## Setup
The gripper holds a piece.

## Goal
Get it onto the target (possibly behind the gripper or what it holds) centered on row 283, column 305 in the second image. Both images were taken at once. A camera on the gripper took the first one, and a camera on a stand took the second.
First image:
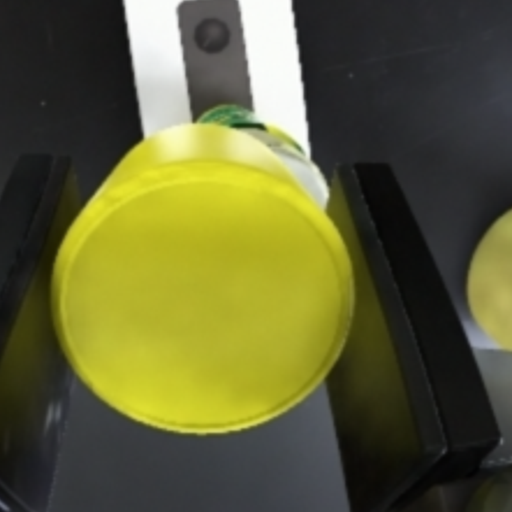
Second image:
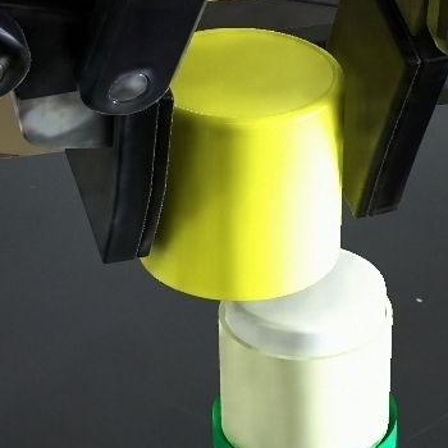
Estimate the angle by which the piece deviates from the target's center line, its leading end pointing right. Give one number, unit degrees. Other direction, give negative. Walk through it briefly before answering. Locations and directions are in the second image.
Leading end at (238, 245)
20 mm back along its center line: (239, 127)
If it were straight, that would be at (236, 126)
The difference has a component of 2.9 px right
At about 6.98 px/mm, that's 2.9 / 6.98 = 0.4 mm
Its back end leans asin(0.4 / 20) = 1° that way, so its leading end points left
Answer: -1

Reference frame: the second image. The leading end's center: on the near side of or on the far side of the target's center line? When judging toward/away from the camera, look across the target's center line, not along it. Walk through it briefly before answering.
The second image: leading end at (238, 245), target at (305, 283)
The first image: leading end at (200, 224), target at (261, 223)
Let g be the gap along the axis, d the offset away from the second image's camera, and s the offset to the right in the second image
s ≈ -10.1 mm
In the second image it looks 5.7 mm out along the axis: 0.84 g + 0.54 d + 0.01 s = 5.7
In the first image it looks -3.1 mm out along the axis: 0.3 g - 0.68 d + 0.67 s = -3.1
Solving: g = 8.1 mm, d = -1.8 mm
Answer: near side
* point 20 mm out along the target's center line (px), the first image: (278, 266)
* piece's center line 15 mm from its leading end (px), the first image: (201, 263)
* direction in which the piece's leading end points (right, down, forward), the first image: [-0.04, -0.26, 0.97]
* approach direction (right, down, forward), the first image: [-0.02, -0.23, 0.97]
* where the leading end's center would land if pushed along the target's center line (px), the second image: (239, 290)
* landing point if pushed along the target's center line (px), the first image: (201, 211)
